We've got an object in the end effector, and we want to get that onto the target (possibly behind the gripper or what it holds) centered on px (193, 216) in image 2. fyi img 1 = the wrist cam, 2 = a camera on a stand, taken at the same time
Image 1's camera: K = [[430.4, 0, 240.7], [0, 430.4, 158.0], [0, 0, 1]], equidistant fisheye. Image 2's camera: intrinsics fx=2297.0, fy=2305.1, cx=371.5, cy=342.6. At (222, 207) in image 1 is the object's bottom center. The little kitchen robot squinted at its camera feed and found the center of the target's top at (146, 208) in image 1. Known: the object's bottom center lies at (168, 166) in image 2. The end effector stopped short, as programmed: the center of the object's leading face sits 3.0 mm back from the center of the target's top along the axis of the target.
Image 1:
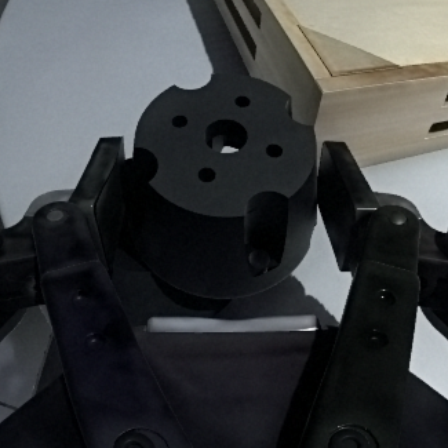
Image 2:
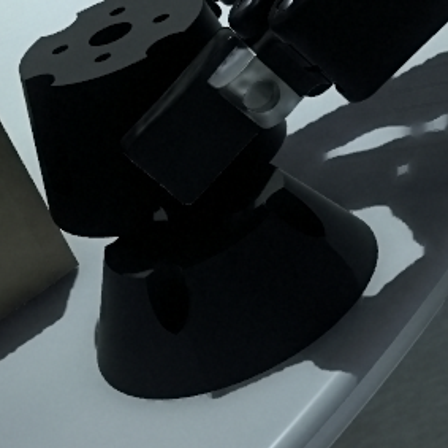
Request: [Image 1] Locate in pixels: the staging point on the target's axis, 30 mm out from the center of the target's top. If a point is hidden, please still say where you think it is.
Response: (133, 150)

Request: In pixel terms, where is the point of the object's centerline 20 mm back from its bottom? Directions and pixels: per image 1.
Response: (224, 173)

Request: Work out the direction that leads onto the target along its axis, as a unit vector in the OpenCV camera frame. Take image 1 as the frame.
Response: [-0.05, 0.63, 0.77]

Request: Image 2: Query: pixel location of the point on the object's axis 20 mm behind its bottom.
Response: (137, 96)

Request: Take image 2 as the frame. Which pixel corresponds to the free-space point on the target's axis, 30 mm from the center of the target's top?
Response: (139, 112)

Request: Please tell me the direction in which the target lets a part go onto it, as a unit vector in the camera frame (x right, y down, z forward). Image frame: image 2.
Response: [0.38, 0.78, 0.50]

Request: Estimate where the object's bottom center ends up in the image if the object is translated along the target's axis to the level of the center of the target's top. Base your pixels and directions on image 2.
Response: (173, 176)

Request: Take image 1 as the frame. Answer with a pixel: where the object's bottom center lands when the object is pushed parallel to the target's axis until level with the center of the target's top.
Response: (222, 212)

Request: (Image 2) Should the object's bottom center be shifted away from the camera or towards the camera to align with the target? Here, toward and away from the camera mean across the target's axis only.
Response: towards

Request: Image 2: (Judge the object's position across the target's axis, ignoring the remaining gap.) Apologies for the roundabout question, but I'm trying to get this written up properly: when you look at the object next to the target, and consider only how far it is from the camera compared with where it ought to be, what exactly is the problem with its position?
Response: It's too far from the camera

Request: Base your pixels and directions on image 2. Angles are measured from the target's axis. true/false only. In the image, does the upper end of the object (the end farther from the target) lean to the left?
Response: false

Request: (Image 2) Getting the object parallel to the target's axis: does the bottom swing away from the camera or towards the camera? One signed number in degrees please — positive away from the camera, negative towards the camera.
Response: 0

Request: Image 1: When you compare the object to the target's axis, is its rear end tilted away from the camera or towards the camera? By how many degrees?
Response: 3° towards

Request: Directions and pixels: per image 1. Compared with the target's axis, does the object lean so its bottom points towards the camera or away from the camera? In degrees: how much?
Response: 3° away
